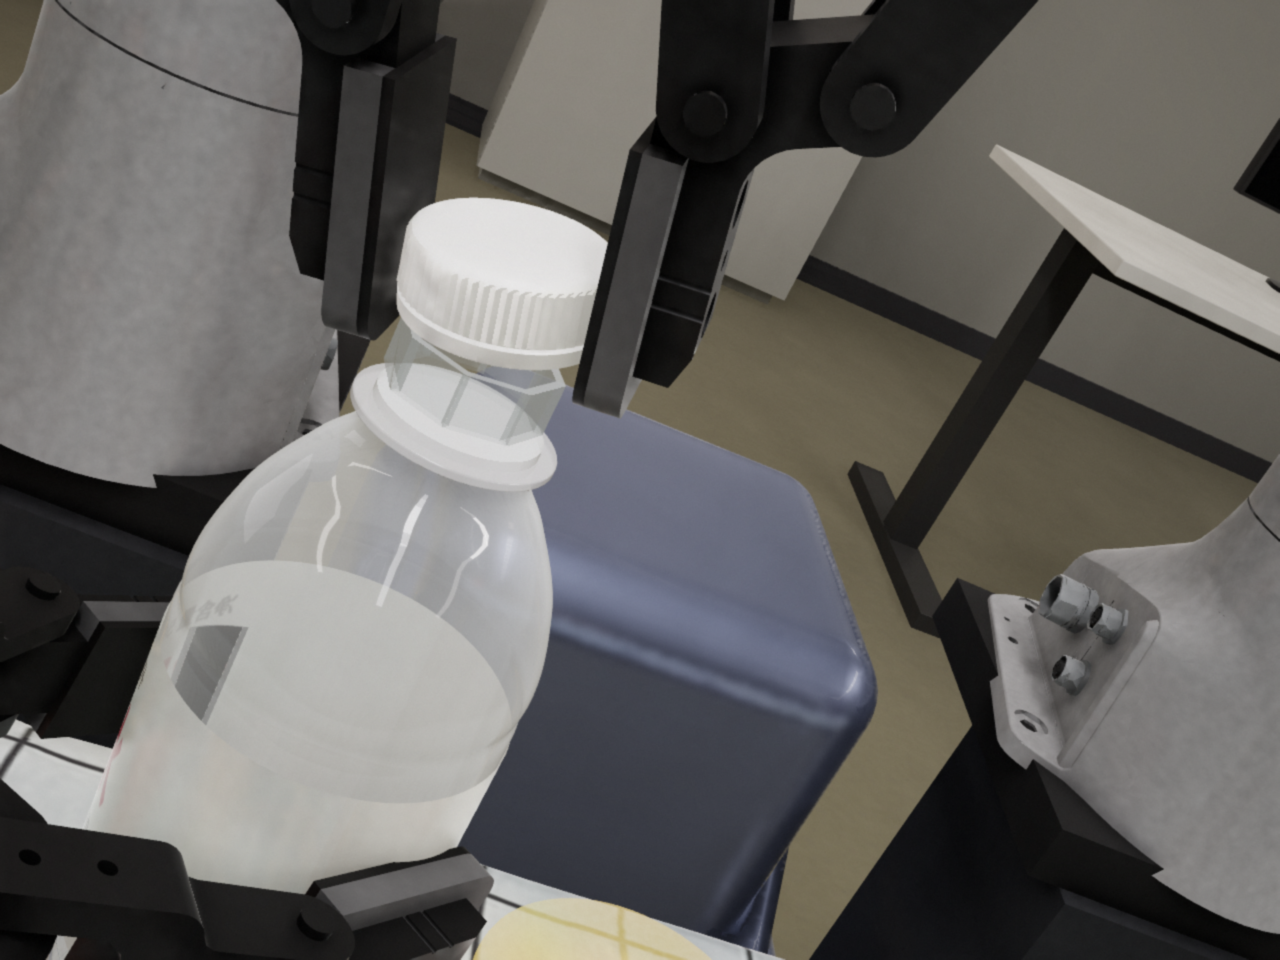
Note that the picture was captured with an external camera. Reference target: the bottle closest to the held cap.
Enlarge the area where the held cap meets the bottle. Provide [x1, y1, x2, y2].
[300, 150, 650, 500]
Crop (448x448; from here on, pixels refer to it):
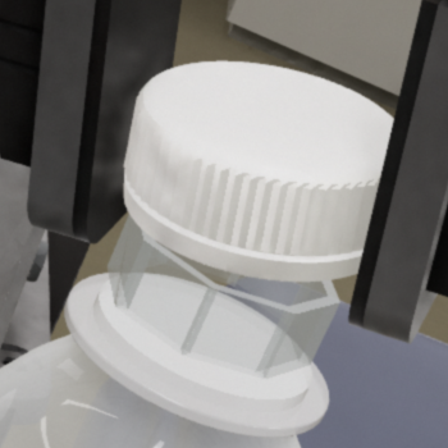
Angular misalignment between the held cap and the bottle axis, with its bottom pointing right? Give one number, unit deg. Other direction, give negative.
12
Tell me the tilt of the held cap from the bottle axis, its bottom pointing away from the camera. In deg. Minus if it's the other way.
6
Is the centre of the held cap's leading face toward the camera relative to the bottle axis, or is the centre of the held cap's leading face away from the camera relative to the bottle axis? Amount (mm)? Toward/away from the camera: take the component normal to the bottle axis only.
Away, 2.6 mm
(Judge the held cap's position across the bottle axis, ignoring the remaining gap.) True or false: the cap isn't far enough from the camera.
False
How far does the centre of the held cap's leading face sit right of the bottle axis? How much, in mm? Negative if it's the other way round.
0.4
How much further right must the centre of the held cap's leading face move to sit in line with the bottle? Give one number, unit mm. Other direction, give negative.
-0.4
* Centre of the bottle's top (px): [236, 252]
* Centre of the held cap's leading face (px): [257, 216]
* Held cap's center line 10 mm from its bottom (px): [273, 132]
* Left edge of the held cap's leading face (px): [126, 183]
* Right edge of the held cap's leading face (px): [388, 249]
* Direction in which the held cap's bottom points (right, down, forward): [-0.22, 0.83, 0.51]
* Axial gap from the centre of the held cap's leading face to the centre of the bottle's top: 3.8 mm
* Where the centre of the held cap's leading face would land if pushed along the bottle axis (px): [244, 245]
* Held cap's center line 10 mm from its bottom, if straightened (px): [294, 135]
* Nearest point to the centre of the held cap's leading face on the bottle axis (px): [250, 222]
